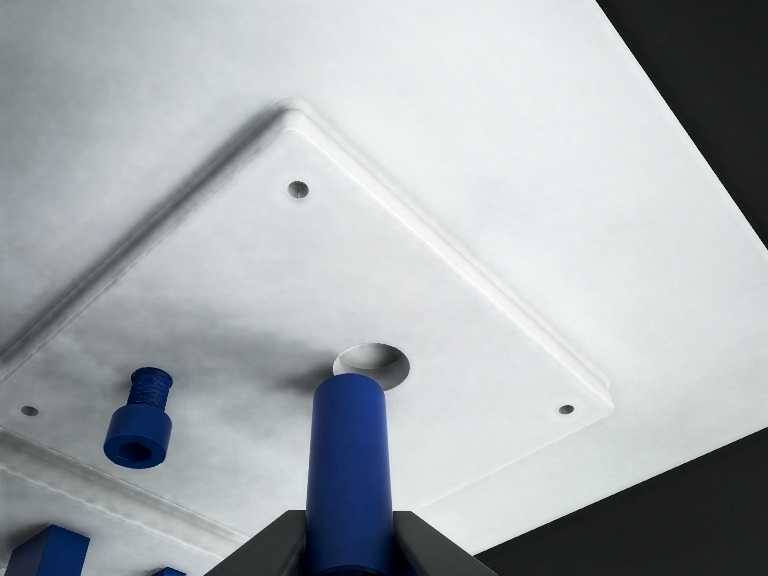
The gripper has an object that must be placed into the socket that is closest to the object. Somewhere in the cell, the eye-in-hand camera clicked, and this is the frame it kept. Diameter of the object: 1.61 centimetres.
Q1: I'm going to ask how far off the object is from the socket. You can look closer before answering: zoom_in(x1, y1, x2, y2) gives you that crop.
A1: zoom_in(140, 226, 490, 576)
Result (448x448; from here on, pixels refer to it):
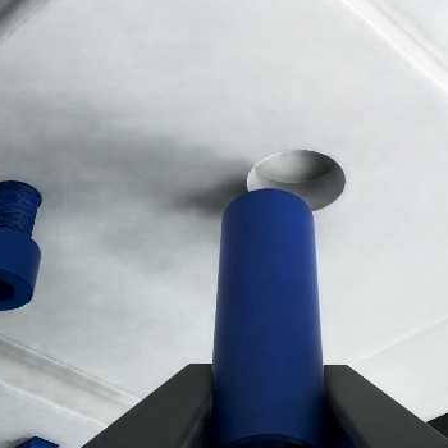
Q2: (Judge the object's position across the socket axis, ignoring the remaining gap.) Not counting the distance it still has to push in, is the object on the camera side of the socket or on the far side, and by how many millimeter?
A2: On the far side, 2.6 mm.
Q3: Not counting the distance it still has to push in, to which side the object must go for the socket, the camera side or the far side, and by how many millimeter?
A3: To the camera side, 2.6 mm.
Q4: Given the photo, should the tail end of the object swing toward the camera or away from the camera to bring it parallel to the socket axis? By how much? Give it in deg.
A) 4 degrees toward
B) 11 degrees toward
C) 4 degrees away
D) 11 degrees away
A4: D
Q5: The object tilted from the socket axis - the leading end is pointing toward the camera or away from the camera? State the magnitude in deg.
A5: 11 degrees away
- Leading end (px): [268, 222]
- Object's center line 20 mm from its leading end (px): [267, 308]
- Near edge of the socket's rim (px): [295, 150]
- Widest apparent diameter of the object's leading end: 92 px
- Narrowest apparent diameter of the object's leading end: 70 px
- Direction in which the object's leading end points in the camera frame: [-0.04, -0.53, 0.84]
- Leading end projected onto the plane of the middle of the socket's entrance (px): [267, 194]
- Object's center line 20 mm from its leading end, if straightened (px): [269, 323]
